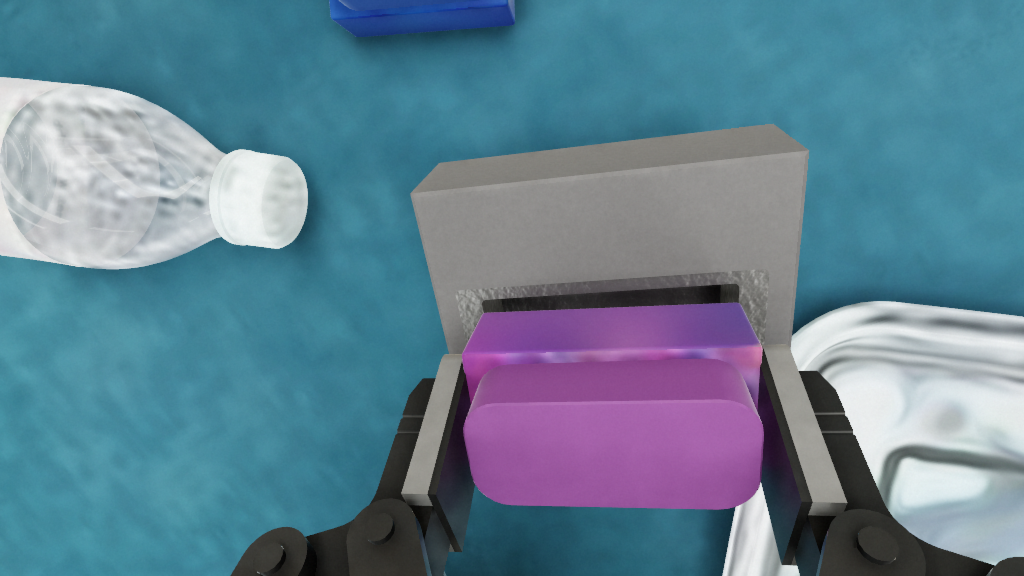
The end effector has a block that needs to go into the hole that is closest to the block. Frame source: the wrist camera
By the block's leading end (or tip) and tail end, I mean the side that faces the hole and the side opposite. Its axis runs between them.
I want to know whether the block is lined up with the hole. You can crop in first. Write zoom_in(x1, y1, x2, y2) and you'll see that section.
zoom_in(370, 30, 890, 550)
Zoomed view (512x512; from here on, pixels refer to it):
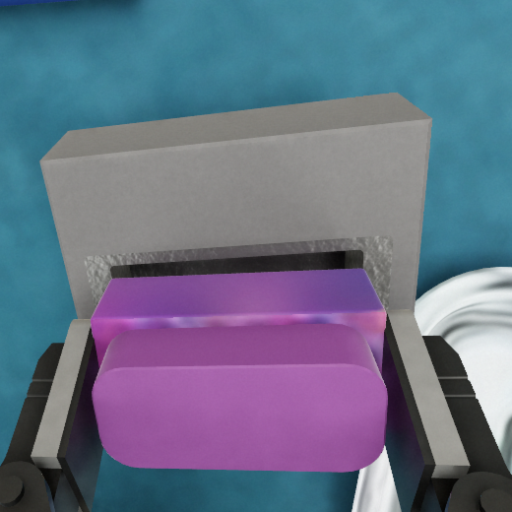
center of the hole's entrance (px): (235, 311)
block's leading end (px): (235, 326)
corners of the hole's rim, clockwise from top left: (109, 266), (363, 249), (359, 356), (128, 363)
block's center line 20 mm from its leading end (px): (236, 372)
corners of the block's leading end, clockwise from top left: (109, 276), (365, 266), (359, 375), (124, 377)
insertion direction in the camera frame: [0.14, -0.47, 0.87]
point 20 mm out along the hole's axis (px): (236, 359)
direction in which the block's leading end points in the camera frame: [0.15, -0.39, 0.91]
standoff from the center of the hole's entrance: 7.3 mm
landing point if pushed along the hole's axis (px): (234, 310)
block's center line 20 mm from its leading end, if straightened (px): (236, 378)
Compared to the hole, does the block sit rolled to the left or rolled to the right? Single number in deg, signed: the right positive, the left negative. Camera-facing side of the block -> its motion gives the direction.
1
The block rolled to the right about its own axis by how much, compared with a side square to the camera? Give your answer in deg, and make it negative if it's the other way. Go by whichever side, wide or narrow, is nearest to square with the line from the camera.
-1
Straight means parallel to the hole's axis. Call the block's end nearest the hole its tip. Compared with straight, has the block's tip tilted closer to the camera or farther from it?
Farther from the camera.
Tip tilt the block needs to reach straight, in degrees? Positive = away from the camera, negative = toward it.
-5°
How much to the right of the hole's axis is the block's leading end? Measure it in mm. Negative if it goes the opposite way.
-0.2
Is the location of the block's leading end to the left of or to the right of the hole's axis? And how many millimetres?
left, 0.2 mm
